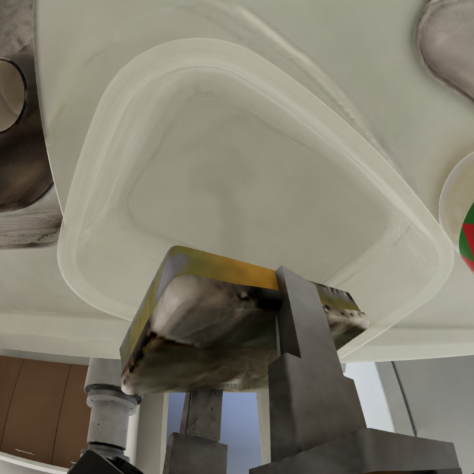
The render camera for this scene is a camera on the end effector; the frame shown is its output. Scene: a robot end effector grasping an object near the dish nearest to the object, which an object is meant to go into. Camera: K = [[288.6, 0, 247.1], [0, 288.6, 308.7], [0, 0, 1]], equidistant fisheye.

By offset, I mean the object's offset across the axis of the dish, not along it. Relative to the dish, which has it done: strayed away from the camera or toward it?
away
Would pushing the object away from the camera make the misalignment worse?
Yes
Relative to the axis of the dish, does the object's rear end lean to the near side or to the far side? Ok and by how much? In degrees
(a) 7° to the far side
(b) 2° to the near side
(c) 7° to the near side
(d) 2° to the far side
a
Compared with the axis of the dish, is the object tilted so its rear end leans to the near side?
no
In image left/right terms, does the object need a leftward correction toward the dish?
No
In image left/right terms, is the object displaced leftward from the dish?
Yes
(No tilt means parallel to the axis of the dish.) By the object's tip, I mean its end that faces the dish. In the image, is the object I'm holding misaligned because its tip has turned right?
No
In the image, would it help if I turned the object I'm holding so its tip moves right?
Yes
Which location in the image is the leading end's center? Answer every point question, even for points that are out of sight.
[239, 318]
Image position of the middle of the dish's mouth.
[275, 275]
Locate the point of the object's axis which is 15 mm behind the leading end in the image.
[250, 349]
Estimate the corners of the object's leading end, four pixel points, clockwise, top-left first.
[173, 237], [350, 291], [271, 356], [115, 348]
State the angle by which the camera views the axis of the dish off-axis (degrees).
46
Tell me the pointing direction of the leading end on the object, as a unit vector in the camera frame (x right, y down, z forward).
[-0.29, -0.80, 0.52]
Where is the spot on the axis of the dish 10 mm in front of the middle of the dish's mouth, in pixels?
[278, 292]
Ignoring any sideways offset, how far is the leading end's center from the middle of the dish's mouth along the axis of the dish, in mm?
13.8 mm
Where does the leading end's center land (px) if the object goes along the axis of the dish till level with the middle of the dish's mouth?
[238, 294]
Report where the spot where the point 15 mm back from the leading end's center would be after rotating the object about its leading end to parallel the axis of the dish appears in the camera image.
[241, 348]
